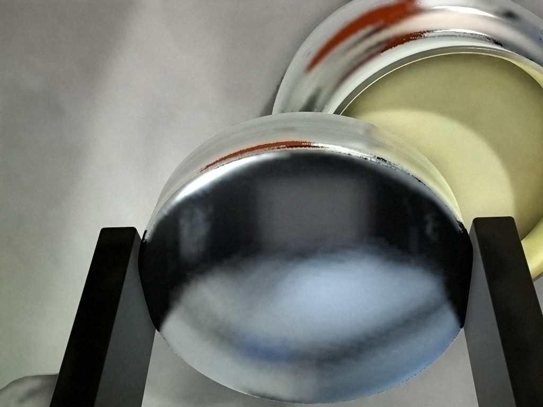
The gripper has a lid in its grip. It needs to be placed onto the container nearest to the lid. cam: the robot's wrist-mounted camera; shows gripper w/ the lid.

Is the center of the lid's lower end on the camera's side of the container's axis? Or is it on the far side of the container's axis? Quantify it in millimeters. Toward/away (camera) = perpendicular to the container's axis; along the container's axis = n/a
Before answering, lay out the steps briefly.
Leading end at (304, 254), container at (449, 191)
Gap along the axis ≈ 7.8 mm
Pushed straight on, it lands at (305, 237)
Its miss has a component of 11.8 px away from the camera
Scale that way ≈ 4.31 px/mm
Offset = 11.8 / 4.31 = 2.7 mm
Final answer: 2.7 mm to the far side

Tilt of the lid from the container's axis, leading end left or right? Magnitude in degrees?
3° right

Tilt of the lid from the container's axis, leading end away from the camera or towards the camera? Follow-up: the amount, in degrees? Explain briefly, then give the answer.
Leading end at (304, 254)
10 mm back along its center line: (303, 285)
If it were straight, that would be at (303, 277)
The difference has a component of 8.1 px away from the camera
At about 4.69 px/mm, that's 8.1 / 4.69 = 1.7 mm
Its rear end leans asin(1.7 / 10) = 10° that way, so its leading end points towards the camera
Final answer: 10° towards

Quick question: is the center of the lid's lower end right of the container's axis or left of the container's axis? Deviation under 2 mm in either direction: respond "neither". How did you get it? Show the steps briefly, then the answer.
Leading end at (304, 254), container at (449, 191)
Gap along the axis ≈ 7.8 mm
Pushed straight on, it lands at (305, 237)
Its miss has a component of 150.9 px left
Scale that way ≈ 4.77 px/mm
Offset = 150.9 / 4.77 = 31.6 mm
Final answer: left

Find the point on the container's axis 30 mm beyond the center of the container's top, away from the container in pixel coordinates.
(491, 258)

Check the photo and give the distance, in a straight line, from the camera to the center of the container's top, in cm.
12.1 cm

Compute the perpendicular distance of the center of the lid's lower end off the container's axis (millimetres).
31.8
